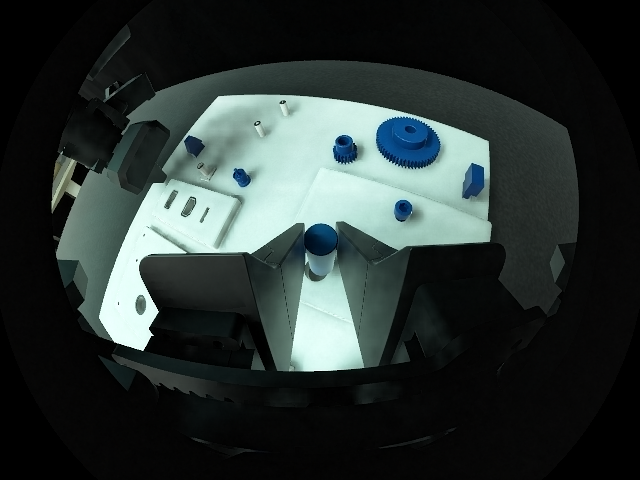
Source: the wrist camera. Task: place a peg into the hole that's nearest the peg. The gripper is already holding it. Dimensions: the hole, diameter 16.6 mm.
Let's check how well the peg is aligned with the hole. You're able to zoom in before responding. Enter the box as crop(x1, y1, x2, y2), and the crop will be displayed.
crop(280, 220, 380, 320)
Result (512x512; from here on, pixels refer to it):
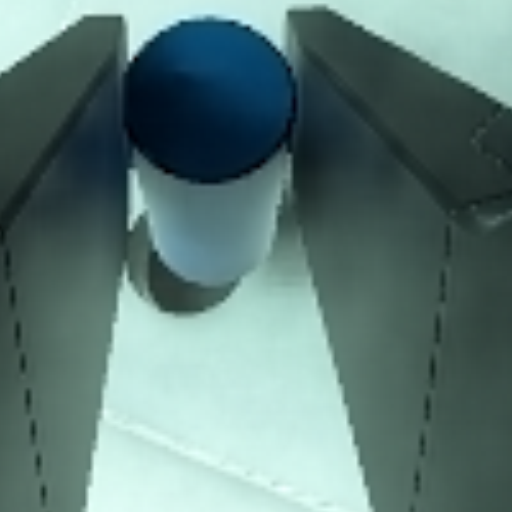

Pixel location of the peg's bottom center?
x=212, y=226

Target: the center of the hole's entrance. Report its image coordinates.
x=185, y=253

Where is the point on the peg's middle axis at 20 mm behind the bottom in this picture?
x=211, y=184

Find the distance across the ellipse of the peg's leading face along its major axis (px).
122

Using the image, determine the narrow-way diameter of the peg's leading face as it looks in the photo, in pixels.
118

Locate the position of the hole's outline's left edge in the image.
x=124, y=255

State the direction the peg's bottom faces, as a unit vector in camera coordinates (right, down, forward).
[0.01, 0.33, 0.94]

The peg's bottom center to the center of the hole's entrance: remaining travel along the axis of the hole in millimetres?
Unclear from this far: roughly 0 to 12 mm. A closer look would settle it.

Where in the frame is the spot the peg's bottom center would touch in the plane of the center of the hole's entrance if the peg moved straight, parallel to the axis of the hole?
x=222, y=238

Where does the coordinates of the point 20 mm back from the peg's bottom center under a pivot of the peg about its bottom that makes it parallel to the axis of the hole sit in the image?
x=184, y=186

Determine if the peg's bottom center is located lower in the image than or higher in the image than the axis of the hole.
higher

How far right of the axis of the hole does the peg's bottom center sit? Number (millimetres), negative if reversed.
5.1

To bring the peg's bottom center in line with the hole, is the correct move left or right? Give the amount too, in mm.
5.1 mm left

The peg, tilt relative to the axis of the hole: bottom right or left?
left

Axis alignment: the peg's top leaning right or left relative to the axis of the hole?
right

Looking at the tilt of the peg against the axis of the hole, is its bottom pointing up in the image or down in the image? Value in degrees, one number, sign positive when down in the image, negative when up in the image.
0

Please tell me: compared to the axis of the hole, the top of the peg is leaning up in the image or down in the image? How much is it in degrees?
0°
